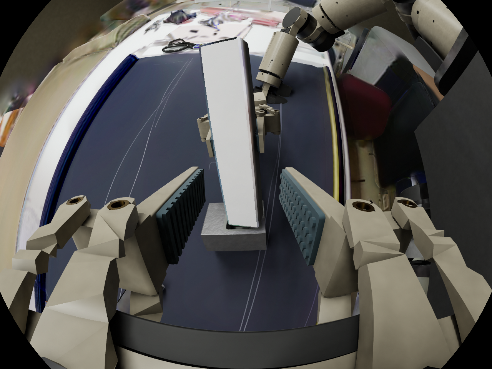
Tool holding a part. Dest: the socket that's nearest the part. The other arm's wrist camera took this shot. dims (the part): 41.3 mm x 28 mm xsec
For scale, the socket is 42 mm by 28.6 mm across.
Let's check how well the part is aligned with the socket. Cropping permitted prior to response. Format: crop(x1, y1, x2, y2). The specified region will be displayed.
crop(180, 110, 330, 260)
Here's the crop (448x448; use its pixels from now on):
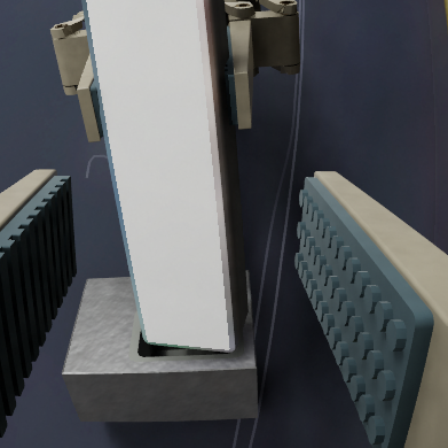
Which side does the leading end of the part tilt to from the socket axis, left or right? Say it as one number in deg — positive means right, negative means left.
0.2
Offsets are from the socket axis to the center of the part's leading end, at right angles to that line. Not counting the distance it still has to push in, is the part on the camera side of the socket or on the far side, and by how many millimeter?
On the camera side, 4.0 mm.
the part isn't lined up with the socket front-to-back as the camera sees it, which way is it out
forward, toward the camera
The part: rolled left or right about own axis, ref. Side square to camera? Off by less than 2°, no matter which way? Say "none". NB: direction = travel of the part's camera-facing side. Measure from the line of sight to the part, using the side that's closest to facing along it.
Left
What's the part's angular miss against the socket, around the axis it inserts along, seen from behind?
13.0 degrees clockwise
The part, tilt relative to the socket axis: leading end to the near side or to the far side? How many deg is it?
Near side, 5.0°
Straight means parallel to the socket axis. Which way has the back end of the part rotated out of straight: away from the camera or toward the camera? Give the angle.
Away from the camera, 5.0°
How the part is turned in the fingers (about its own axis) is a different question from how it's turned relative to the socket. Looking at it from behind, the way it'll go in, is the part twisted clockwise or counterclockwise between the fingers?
clockwise
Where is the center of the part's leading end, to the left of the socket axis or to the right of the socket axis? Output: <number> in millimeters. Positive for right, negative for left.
4.6
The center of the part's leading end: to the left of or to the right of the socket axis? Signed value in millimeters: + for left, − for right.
-4.6
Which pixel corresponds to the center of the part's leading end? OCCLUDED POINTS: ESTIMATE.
(197, 330)
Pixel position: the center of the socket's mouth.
(186, 331)
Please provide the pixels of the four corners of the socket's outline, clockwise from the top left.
(143, 311), (233, 307), (235, 353), (136, 357)
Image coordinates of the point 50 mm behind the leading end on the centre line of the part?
(183, 229)
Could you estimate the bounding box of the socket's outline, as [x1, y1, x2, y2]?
[136, 307, 235, 357]
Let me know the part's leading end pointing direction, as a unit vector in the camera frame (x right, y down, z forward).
[0.10, 0.87, 0.48]
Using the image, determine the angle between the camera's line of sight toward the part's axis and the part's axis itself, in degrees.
50.2°
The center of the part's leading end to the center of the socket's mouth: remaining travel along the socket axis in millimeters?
4.2 mm
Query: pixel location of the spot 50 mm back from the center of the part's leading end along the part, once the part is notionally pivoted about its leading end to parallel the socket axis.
(185, 235)
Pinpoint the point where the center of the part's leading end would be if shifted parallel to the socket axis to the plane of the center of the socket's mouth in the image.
(197, 336)
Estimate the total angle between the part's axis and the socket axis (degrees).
5.0°
